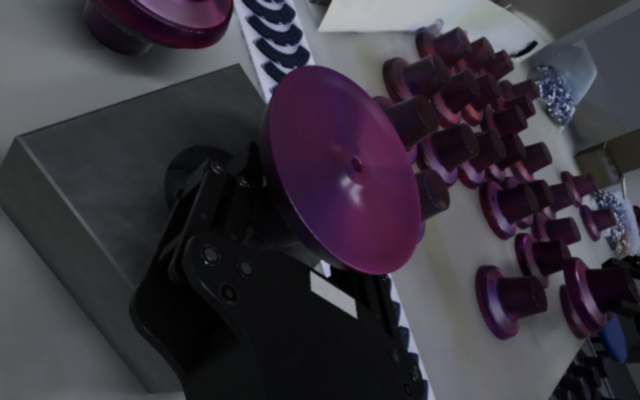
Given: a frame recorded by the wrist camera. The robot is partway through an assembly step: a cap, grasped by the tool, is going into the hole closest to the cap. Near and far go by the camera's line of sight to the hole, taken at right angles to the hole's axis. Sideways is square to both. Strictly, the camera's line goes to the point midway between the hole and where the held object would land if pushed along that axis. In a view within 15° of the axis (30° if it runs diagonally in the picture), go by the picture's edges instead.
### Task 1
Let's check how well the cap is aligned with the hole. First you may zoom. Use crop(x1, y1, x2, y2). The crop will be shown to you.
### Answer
crop(20, 50, 370, 400)
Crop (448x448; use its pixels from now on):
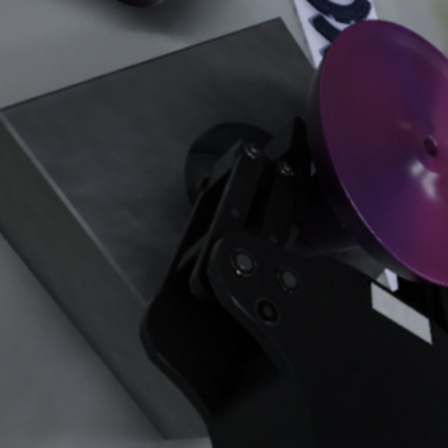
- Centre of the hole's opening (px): (252, 185)
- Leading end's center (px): (327, 199)
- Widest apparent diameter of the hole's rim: 141 px
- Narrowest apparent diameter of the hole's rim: 113 px
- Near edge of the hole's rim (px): (196, 215)
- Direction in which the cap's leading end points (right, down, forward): [-0.70, 0.33, 0.64]
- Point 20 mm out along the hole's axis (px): (285, 164)
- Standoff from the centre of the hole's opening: 16.0 mm
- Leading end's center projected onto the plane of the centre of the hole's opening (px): (299, 214)
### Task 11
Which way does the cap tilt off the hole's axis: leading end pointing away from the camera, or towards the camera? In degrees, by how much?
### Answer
Towards, 1°
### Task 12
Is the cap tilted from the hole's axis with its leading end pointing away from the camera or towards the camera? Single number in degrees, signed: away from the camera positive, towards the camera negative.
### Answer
-1
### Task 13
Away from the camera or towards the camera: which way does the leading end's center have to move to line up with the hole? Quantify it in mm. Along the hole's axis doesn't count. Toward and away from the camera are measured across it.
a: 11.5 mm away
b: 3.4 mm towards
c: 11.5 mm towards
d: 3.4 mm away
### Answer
c
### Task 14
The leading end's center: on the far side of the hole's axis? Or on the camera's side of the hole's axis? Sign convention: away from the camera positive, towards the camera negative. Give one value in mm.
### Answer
11.5
